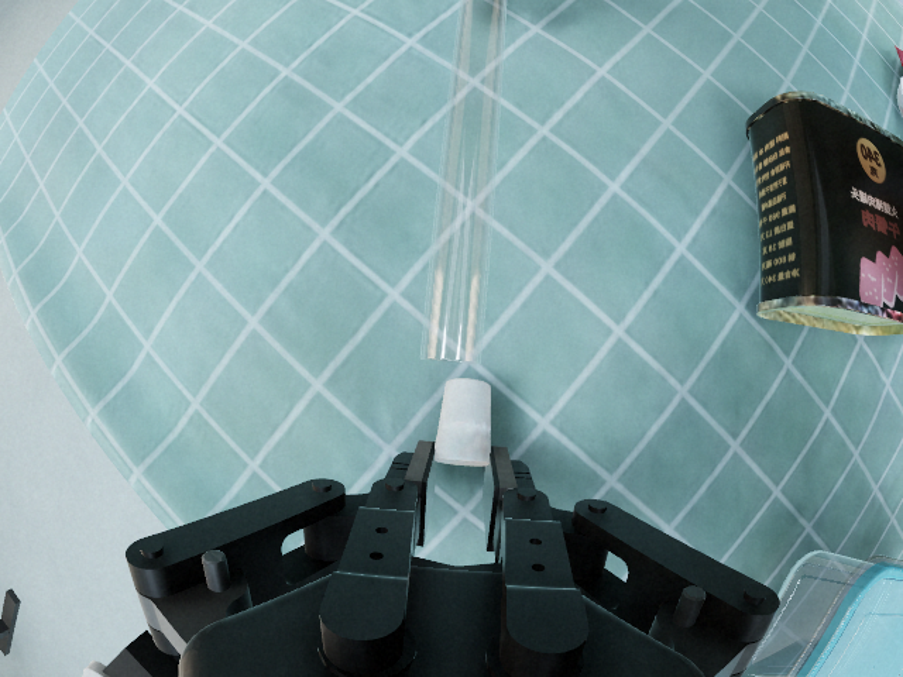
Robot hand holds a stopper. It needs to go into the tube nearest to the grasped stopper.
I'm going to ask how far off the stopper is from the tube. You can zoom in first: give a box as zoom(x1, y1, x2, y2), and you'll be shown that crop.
zoom(400, 310, 550, 460)
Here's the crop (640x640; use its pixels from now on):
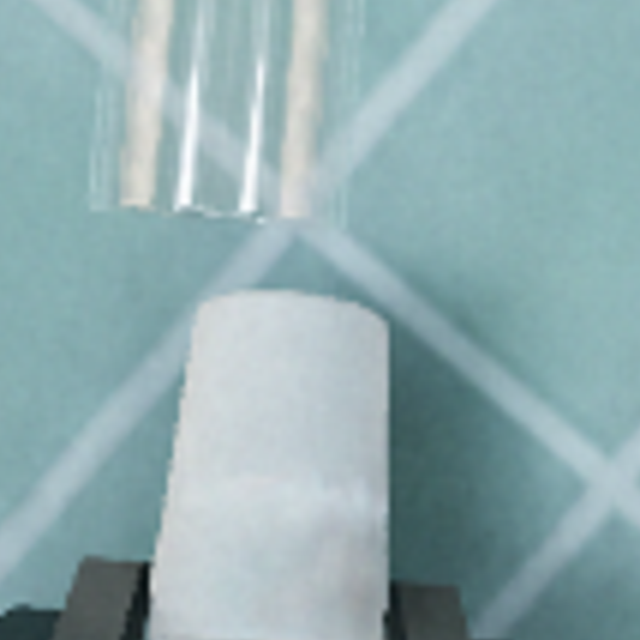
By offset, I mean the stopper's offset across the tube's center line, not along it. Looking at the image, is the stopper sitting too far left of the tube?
No
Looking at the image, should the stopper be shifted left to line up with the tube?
Yes
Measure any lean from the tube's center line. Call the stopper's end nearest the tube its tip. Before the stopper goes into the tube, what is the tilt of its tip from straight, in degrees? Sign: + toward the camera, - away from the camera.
-19°
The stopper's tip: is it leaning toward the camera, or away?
away
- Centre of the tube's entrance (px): (215, 218)
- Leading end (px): (292, 316)
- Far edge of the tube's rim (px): (218, 216)
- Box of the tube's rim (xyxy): [99, 207, 333, 229]
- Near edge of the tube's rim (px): (212, 220)
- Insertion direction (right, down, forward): [0.09, -1.00, 0.03]
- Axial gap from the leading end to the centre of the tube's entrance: 8 mm
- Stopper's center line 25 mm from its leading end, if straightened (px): (263, 611)
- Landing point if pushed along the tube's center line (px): (300, 223)
